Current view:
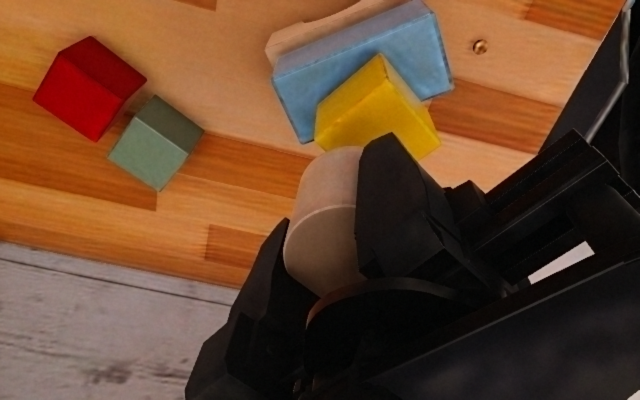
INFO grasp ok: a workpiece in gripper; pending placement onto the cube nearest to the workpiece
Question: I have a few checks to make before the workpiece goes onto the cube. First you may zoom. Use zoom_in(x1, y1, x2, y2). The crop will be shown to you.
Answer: zoom_in(180, 60, 460, 340)
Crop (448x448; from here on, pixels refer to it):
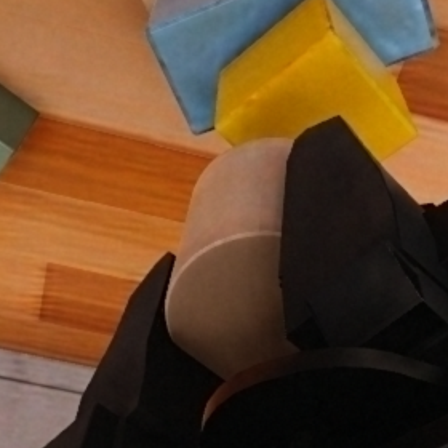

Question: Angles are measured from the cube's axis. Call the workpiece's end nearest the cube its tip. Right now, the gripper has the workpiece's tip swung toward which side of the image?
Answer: Right

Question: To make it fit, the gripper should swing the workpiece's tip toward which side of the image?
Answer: Left

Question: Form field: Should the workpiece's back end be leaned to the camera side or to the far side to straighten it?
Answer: The back end should be leaned 2° to the far side.
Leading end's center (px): [274, 211]
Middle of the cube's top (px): [316, 132]
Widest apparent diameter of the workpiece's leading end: 168 px
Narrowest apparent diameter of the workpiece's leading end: 144 px
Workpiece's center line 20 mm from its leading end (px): [272, 278]
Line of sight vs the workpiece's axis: 30 deg
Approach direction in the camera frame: [0.03, -0.55, 0.84]
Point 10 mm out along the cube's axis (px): [320, 157]
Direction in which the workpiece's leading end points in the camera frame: [0.08, -0.52, 0.85]
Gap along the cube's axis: 2.1 cm
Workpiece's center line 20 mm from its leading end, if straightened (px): [277, 282]
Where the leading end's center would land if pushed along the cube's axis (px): [271, 154]
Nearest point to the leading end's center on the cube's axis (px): [325, 188]
